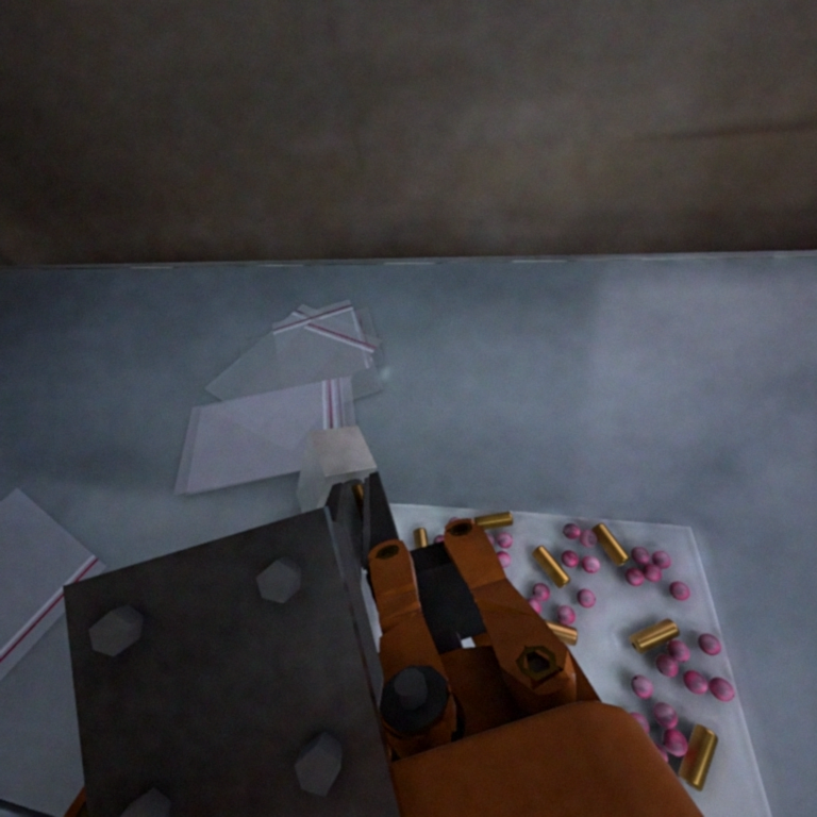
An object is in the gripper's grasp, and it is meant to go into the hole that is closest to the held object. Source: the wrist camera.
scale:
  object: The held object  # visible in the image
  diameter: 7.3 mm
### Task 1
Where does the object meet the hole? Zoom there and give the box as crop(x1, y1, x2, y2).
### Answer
crop(290, 430, 400, 540)
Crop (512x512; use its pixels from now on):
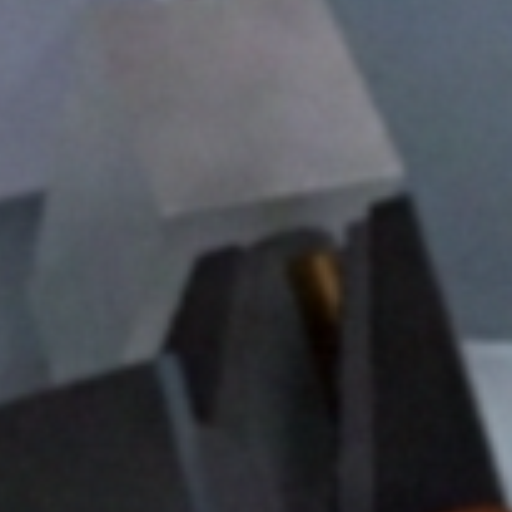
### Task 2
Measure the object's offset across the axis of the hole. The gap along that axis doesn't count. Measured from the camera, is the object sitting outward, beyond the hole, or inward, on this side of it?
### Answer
Inward
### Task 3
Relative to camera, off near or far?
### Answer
Near
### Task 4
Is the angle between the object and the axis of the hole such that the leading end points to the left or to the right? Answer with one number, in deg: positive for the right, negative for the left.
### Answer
0
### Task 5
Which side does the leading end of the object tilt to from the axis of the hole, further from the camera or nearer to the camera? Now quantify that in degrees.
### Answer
nearer, 1°
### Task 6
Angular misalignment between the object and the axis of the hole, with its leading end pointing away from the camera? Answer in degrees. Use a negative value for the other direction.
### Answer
-1
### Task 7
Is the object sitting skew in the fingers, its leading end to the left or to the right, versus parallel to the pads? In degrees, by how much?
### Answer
left, 9°
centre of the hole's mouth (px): (279, 266)
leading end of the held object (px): (304, 269)
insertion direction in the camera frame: [-0.41, -0.70, 0.59]
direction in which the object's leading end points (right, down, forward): [-0.40, -0.71, 0.58]
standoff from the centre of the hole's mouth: 6.0 mm
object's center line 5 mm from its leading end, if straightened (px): (321, 310)
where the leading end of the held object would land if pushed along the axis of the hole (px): (284, 220)
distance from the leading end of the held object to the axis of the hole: 8.3 mm
